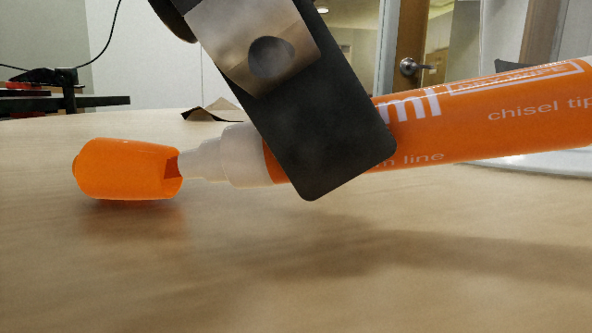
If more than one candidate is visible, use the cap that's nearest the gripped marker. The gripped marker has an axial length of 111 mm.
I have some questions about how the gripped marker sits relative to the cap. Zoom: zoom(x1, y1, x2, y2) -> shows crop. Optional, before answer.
zoom(80, 90, 300, 310)
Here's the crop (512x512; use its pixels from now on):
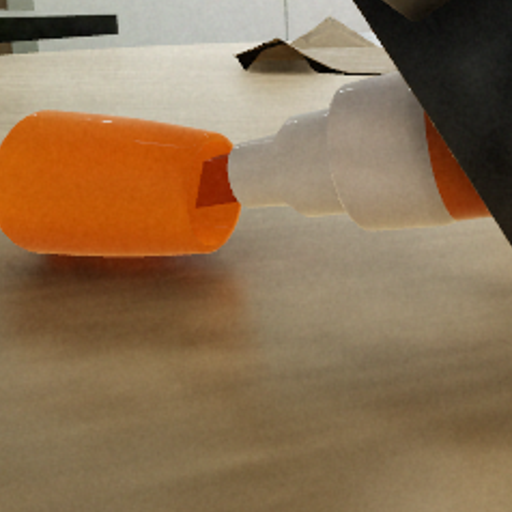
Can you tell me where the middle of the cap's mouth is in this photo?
(215, 192)
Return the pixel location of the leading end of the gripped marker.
(199, 191)
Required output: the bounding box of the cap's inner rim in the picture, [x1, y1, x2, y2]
[186, 141, 240, 244]
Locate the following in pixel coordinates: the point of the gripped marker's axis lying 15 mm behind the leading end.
(323, 172)
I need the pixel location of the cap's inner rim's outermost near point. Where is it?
(186, 190)
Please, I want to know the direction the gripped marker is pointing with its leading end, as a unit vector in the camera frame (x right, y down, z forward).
[-0.97, 0.14, 0.19]
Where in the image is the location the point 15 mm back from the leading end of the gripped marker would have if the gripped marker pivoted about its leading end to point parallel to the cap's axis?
(327, 199)
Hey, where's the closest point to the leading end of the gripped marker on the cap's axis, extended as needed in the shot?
(236, 194)
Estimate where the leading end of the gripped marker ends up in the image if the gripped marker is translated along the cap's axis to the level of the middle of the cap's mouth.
(177, 190)
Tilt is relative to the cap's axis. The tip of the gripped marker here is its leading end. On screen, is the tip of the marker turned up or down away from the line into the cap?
down
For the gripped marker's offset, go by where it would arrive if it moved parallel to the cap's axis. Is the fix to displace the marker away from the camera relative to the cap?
Yes
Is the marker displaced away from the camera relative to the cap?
No
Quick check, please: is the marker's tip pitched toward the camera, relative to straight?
No
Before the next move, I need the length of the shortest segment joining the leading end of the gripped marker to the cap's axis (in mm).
8.4
